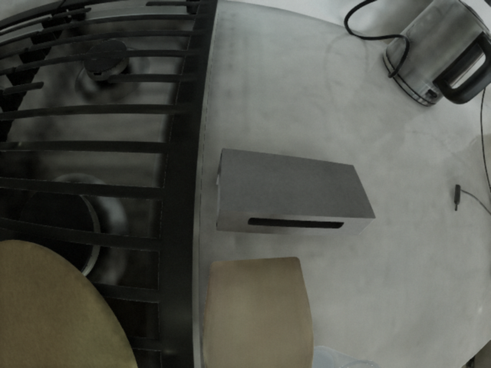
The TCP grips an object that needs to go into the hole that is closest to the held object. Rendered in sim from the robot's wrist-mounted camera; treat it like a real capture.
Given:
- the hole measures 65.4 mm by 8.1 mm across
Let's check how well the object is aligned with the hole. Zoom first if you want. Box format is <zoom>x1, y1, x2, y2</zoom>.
<zoom>160, 98, 430, 368</zoom>
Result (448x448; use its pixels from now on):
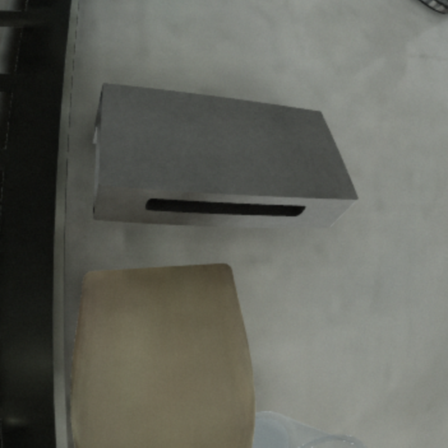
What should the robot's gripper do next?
Tilt the object's rear end 12.1 degrees away from the viewer, pivoting on its leading end. Turn it 14.6 degrees clockwise, as seen from its rear end. Shift the object 31.4 mm to the right and 18.5 mm toward the viewer. Then guide it straight in.
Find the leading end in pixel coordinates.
[157, 267]
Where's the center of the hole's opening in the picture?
[230, 208]
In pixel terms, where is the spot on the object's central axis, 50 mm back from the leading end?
[161, 385]
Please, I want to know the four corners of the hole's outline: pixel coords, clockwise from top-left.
[148, 198], [307, 205], [298, 216], [143, 210]
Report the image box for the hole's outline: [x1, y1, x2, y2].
[143, 198, 307, 216]
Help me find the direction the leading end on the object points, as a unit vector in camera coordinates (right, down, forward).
[-0.01, -0.59, 0.80]
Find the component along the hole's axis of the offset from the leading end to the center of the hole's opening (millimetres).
12.4 mm
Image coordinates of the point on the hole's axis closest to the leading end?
[236, 237]
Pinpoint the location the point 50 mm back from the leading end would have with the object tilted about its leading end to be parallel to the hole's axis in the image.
[164, 390]
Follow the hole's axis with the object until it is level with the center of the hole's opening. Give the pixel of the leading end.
[155, 241]
